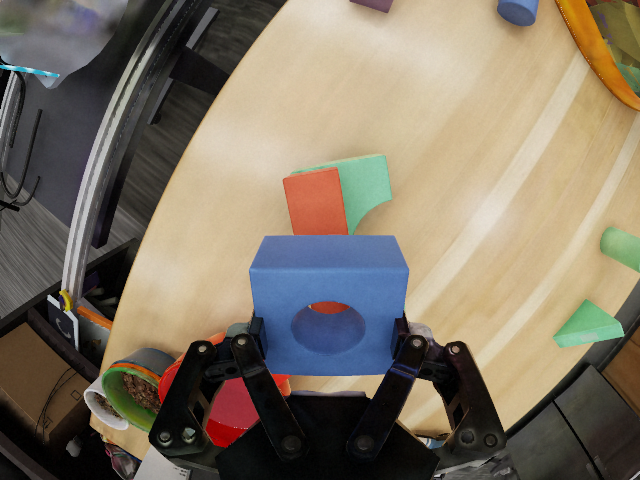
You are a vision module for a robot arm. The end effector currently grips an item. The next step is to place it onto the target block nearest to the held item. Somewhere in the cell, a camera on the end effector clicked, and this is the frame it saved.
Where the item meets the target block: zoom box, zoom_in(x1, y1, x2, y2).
zoom_in(160, 100, 540, 480)
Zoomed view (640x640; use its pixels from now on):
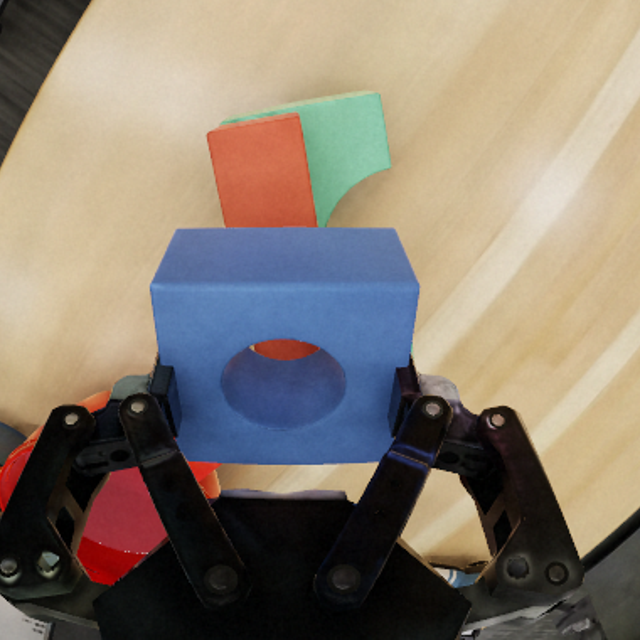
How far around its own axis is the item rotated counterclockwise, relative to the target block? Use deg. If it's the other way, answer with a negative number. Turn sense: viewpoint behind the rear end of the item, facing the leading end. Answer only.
-11
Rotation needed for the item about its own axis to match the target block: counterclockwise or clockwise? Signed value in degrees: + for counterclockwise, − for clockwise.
11
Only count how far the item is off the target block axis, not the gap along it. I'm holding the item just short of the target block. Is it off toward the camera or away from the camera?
It's off toward the camera.
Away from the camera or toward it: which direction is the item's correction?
Away from the camera.
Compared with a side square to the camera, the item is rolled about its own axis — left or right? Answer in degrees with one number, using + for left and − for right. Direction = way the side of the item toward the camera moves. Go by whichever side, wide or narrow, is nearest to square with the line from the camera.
1
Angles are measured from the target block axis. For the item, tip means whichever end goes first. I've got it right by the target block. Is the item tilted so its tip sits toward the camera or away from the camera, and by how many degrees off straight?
Tip toward the camera, 9°
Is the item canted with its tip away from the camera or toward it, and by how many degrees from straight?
Tip toward the camera, 9°
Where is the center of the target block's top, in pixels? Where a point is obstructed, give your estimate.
[287, 301]
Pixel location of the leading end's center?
[285, 319]
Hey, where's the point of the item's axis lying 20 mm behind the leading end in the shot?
[285, 353]
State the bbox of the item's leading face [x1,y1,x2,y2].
[173, 225, 396, 393]
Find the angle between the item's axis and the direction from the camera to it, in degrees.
35
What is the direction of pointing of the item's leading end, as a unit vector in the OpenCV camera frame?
[0.03, -0.43, 0.90]
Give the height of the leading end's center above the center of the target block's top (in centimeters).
2.77
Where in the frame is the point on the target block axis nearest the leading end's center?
[286, 332]
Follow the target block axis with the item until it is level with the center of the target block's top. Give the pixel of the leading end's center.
[285, 290]
